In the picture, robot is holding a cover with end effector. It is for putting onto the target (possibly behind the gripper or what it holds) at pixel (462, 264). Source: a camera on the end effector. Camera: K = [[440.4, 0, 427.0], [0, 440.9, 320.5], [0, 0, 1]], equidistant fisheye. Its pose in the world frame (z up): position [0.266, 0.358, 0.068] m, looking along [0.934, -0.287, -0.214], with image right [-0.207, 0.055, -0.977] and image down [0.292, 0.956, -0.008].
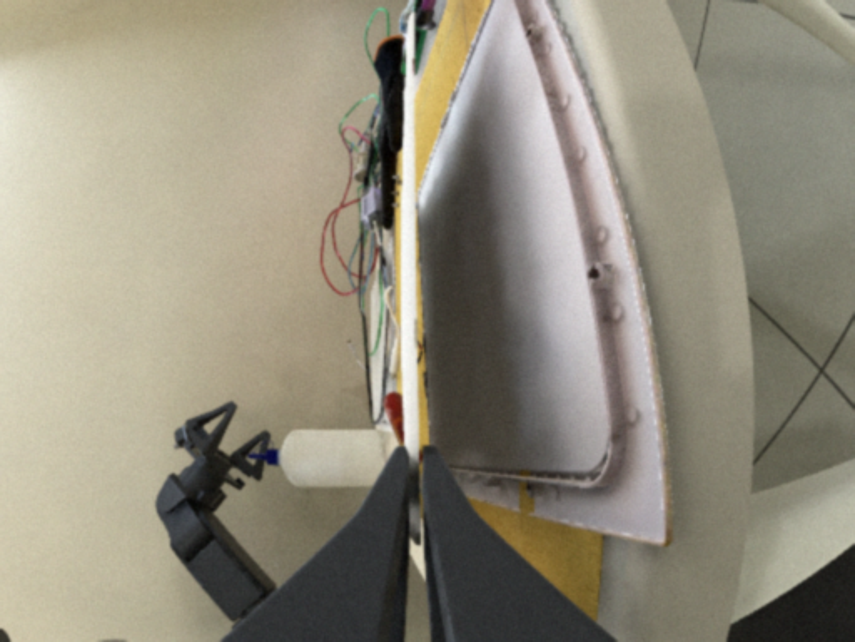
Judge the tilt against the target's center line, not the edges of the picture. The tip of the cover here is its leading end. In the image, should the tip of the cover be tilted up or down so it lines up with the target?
down
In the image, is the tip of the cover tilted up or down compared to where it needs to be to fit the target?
up
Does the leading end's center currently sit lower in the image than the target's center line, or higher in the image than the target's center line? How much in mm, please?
18.2 mm lower
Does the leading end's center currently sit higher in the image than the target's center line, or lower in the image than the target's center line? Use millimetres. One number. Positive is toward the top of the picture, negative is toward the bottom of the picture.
-18.2
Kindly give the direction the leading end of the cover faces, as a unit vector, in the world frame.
[-0.18, 0.04, -0.98]
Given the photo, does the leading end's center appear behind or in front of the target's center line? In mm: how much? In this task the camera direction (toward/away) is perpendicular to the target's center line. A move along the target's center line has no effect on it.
Unclear from this view: somewhere between 0.0 mm and 12.0 mm behind. I'd look again from closer, or from another side.
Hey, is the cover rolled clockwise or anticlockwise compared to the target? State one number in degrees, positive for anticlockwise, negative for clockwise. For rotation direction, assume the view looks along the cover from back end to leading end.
1.2
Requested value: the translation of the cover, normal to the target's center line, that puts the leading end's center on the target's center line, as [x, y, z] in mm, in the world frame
[-14.1, -13.9, 0.0]
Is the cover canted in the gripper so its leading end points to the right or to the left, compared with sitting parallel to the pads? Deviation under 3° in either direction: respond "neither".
Right
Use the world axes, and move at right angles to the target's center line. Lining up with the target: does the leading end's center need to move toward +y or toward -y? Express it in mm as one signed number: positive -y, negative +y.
13.9
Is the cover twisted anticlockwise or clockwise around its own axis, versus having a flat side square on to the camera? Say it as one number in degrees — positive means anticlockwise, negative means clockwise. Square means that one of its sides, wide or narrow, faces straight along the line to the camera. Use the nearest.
20.8
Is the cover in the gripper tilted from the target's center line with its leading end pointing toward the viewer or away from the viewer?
Toward
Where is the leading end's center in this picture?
(414, 301)
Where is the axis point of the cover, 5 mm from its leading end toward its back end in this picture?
(404, 301)
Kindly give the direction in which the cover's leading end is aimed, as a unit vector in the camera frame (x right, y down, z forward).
[1.00, -0.01, 0.03]
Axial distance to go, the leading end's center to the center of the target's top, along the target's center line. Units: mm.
21.1 mm
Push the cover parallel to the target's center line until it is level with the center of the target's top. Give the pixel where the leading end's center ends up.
(457, 302)
